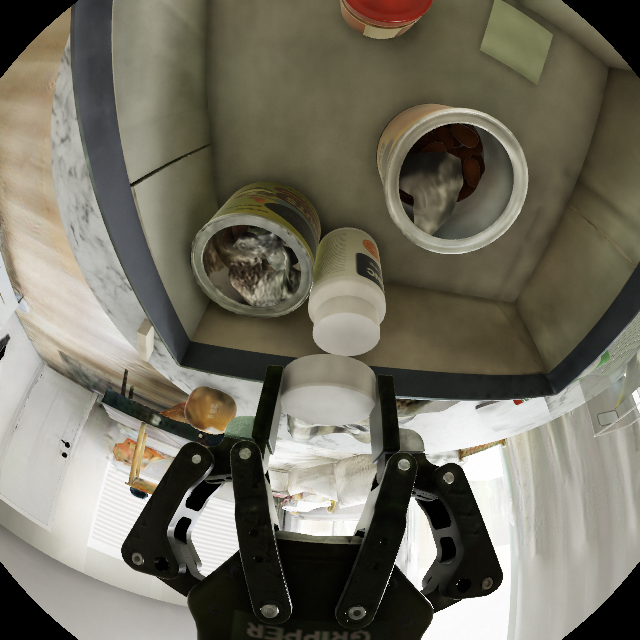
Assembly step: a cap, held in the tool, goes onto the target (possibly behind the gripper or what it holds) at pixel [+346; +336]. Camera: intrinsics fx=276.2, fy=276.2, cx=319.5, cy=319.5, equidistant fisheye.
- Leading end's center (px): (328,380)
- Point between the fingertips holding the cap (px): (329,377)
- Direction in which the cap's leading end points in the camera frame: [0.08, -0.73, 0.67]
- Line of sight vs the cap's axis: 59.9 degrees
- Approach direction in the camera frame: [0.08, -0.73, 0.68]
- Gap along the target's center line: 36 mm
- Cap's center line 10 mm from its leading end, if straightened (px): (327,398)
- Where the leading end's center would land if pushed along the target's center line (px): (332,327)
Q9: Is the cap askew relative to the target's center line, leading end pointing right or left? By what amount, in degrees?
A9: 0.3 degrees left
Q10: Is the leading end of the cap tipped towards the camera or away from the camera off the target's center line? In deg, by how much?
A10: 0.6 degrees towards
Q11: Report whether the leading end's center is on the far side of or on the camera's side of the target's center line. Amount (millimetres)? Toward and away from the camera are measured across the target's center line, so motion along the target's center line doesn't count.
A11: 8 mm to the camera's side
